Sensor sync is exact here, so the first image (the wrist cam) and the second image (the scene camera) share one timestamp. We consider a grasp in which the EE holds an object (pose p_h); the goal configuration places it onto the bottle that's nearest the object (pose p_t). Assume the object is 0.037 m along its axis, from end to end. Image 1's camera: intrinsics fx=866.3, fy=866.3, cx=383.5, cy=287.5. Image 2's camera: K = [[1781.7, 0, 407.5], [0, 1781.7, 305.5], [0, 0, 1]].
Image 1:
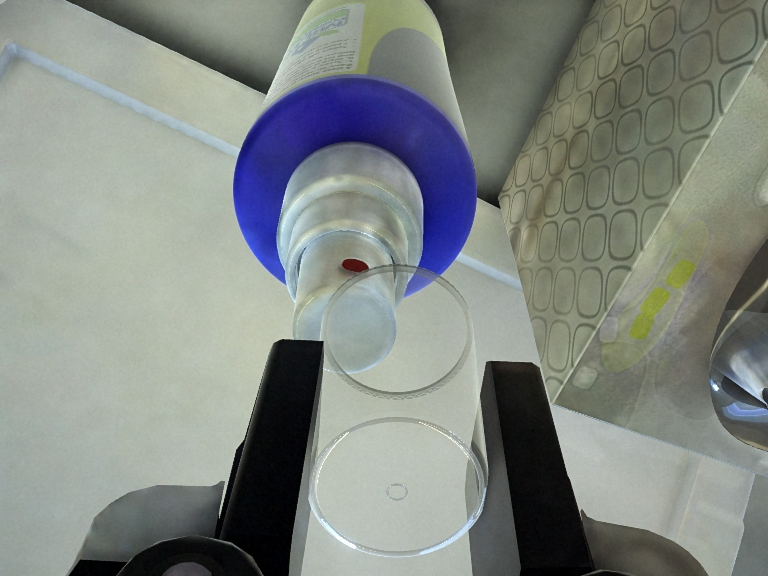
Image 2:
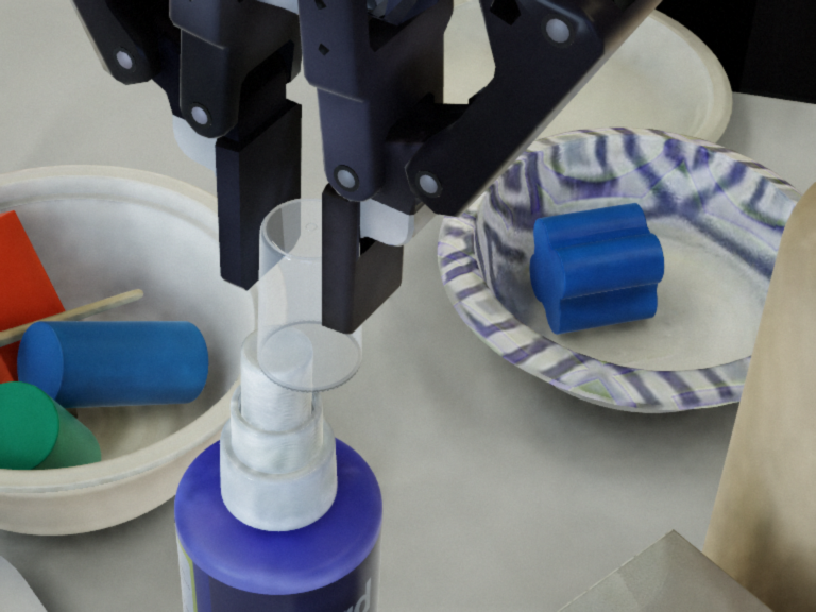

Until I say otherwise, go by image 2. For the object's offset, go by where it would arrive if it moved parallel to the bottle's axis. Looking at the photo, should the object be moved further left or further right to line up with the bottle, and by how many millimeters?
Further left, 7.3 mm
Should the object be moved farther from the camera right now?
Yes
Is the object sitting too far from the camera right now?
No
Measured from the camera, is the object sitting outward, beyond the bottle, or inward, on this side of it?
Inward
